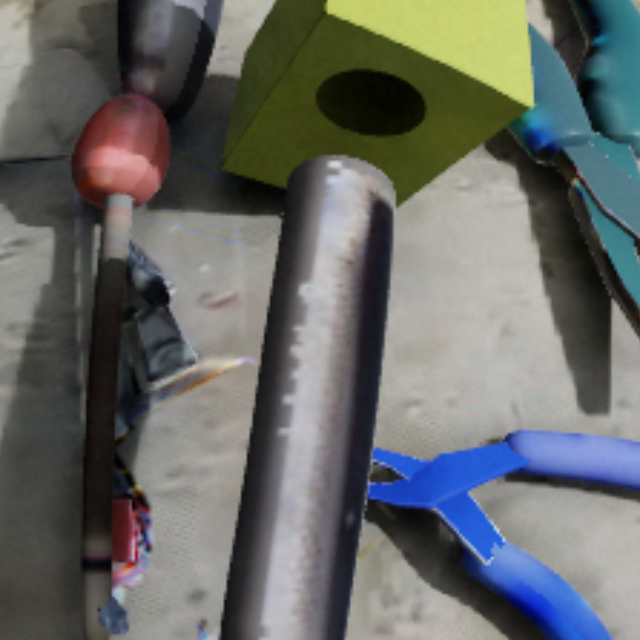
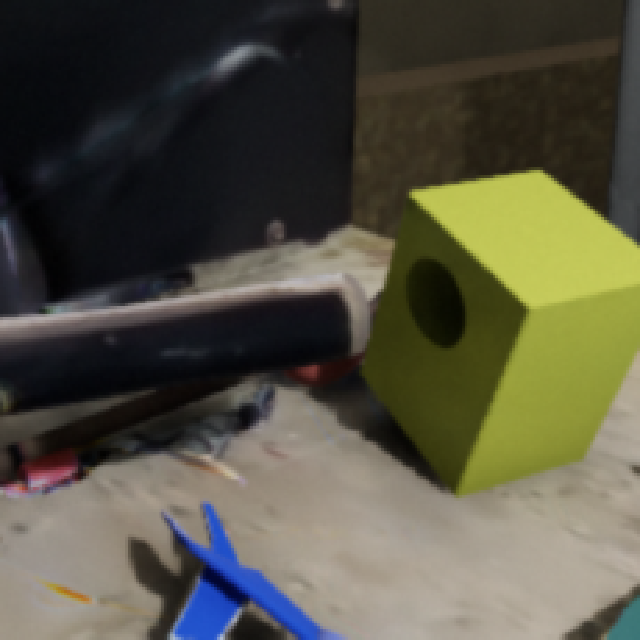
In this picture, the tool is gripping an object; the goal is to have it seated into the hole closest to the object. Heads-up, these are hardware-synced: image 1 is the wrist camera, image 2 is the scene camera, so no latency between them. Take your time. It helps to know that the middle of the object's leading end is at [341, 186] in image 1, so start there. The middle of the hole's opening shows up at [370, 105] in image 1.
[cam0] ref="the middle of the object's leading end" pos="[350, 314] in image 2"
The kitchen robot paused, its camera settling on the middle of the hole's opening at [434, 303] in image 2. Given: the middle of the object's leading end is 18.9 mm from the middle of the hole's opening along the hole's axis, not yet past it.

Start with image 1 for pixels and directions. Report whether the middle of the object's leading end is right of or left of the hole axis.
Left
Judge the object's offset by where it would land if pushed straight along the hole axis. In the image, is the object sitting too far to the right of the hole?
No
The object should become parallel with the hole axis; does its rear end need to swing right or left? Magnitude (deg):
0 degrees
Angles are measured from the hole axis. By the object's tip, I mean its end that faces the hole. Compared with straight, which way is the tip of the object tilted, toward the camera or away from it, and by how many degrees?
Away from the camera, 3°
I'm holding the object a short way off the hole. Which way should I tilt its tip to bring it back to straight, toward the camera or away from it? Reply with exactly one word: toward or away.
toward
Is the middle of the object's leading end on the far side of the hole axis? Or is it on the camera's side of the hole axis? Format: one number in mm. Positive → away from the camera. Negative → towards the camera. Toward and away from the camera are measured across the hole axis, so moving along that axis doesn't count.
-0.2
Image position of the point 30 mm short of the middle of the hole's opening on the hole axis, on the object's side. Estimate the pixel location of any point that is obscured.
[357, 245]
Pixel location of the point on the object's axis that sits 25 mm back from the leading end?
[326, 318]
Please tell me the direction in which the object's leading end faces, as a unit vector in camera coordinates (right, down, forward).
[0.11, -0.97, 0.21]
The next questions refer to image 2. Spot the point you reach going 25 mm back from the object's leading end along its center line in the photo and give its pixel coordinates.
[244, 330]
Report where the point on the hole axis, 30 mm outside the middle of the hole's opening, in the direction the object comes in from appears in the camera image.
[313, 329]
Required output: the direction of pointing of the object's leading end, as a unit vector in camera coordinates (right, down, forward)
[0.93, -0.11, 0.34]
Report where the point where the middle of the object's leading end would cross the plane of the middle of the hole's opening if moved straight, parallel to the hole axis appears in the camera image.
[424, 298]
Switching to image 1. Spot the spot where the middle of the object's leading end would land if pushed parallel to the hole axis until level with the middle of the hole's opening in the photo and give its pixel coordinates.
[350, 102]
